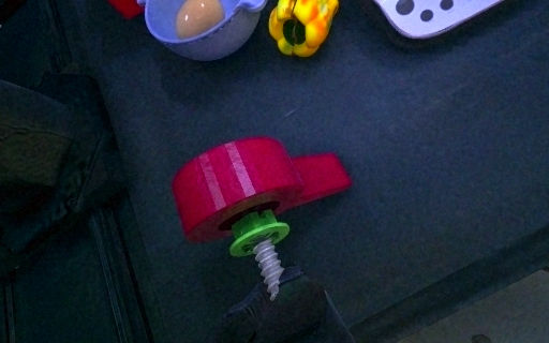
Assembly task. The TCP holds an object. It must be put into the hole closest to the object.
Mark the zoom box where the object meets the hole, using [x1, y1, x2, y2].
[170, 160, 310, 300]
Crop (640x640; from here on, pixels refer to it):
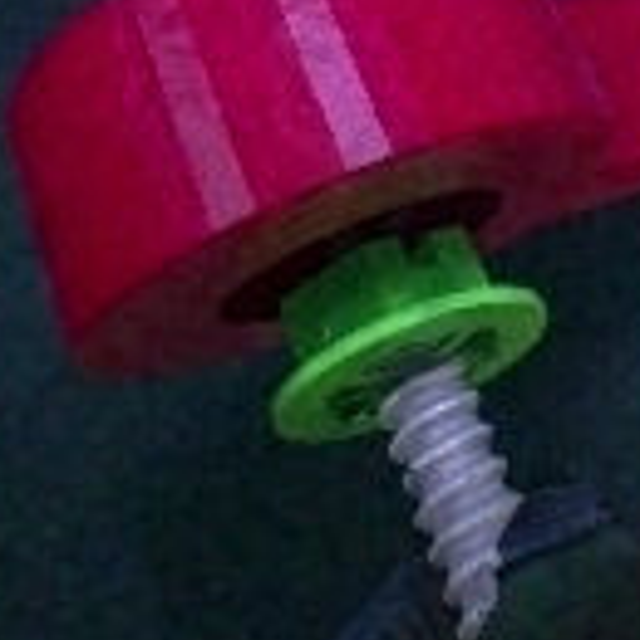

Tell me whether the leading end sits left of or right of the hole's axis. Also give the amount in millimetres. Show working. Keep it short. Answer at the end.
Leading end at x=379, y=281, hole at x=365, y=259
Gap along the axis ≈ 2.9 mm
Pushed straight in, it lands at x=371, y=260
Its miss has a component of 4.5 px right
Scale that way ≈ 8.15 px/mm
Offset = 4.5 / 8.15 = 0.6 mm
Final answer: right, 0.6 mm

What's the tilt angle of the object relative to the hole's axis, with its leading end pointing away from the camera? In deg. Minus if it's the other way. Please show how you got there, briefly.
If it were straight, the object would be seen about 79° from end-on
It's seen about 68° from end-on
Its rear end leans 79 - 68 = 11° toward the camera, so its leading end points away from the camera
Final answer: +11
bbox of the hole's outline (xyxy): [217, 188, 504, 324]
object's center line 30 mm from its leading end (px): x=472, y=518
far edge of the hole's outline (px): x=377, y=286
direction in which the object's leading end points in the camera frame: [-0.39, -0.77, 0.50]
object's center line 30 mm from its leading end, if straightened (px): x=476, y=520
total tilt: 10 degrees
